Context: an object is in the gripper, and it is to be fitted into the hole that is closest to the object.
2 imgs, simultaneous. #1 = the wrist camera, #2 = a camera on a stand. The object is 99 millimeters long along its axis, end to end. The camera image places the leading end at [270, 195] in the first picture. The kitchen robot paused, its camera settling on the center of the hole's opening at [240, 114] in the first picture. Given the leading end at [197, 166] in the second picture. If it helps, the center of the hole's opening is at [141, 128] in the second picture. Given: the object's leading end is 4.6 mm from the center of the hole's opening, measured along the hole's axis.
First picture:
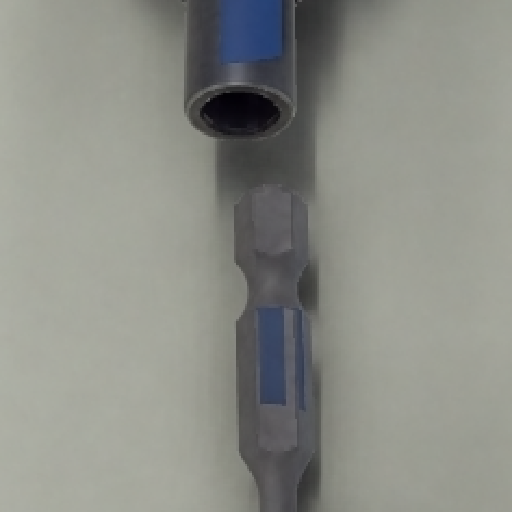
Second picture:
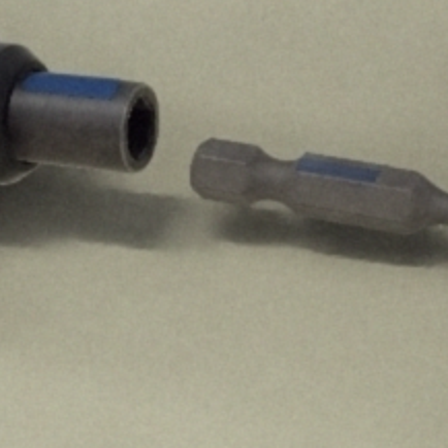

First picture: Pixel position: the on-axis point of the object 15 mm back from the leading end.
[274, 344]

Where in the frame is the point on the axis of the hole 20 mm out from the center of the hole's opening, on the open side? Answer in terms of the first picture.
[239, 317]

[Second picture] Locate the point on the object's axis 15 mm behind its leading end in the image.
[322, 187]

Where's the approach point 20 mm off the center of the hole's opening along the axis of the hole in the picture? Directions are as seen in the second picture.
[309, 147]

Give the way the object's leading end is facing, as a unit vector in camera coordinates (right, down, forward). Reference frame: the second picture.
[-0.91, -0.22, 0.36]

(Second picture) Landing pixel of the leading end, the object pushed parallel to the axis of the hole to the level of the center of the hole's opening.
[161, 162]

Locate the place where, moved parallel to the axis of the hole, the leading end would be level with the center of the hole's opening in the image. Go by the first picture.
[270, 152]

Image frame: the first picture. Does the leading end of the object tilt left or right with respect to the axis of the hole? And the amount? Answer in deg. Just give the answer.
1° left

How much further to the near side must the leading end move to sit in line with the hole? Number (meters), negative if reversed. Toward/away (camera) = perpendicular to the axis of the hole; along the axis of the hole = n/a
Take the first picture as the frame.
+0.0070

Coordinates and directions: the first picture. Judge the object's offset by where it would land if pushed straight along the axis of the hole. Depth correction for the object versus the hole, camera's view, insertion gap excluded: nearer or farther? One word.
nearer

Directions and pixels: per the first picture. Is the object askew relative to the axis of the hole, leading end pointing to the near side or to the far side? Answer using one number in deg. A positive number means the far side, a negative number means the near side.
-4

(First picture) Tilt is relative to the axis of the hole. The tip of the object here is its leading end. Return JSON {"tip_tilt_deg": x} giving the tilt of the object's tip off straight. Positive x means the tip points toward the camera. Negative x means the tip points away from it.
{"tip_tilt_deg": 4}

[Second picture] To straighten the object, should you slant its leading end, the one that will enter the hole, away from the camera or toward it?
away

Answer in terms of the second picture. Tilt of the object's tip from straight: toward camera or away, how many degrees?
Toward, 4°
